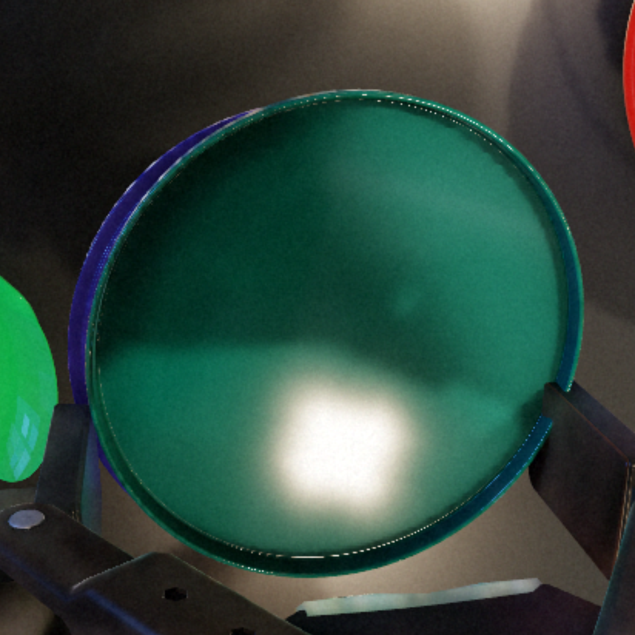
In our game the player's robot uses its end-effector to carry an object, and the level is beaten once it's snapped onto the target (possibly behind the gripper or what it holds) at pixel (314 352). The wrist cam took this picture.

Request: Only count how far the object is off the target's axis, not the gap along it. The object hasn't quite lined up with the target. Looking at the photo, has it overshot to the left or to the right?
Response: It has overshot to the right.
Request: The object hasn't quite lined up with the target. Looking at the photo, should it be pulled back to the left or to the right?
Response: It should be pulled back to the left.
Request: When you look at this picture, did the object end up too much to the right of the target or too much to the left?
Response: right
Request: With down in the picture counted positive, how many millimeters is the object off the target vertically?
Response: -2.8 mm
